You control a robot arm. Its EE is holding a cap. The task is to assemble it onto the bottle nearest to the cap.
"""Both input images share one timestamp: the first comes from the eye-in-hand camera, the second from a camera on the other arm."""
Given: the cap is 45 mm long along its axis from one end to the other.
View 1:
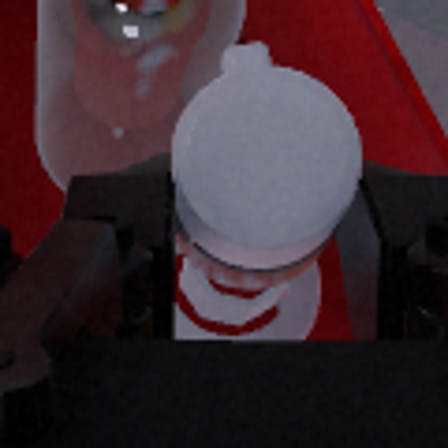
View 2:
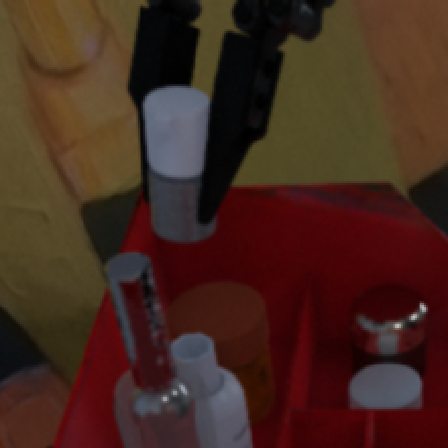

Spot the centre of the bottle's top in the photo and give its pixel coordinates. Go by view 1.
(242, 254)

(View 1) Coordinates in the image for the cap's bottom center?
(251, 209)

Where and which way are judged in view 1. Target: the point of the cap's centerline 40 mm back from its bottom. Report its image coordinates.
(265, 162)

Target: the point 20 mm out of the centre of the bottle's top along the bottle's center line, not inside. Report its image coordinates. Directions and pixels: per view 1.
(256, 228)

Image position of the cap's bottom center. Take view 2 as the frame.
(184, 227)

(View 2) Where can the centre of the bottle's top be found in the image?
(191, 347)

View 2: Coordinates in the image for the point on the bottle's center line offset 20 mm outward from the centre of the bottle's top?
(182, 305)

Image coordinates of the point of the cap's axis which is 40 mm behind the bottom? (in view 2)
(178, 114)

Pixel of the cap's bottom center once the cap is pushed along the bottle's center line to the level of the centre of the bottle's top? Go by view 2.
(207, 343)

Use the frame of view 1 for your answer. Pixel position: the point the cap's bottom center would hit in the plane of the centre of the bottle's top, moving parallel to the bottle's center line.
(214, 280)

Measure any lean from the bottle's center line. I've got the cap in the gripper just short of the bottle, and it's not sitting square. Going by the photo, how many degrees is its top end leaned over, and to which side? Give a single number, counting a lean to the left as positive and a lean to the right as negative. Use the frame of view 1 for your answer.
5°

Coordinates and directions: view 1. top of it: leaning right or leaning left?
left

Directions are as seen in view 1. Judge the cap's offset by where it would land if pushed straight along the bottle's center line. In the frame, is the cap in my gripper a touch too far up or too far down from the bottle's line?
down

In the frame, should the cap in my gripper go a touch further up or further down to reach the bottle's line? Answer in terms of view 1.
up

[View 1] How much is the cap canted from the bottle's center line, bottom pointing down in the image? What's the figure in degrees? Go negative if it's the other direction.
-6

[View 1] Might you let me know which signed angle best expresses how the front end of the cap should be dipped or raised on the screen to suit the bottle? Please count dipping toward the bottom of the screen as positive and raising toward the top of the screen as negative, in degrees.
+6°

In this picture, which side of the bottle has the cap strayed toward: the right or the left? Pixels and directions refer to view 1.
It has strayed toward the left.

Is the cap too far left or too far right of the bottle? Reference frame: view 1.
left
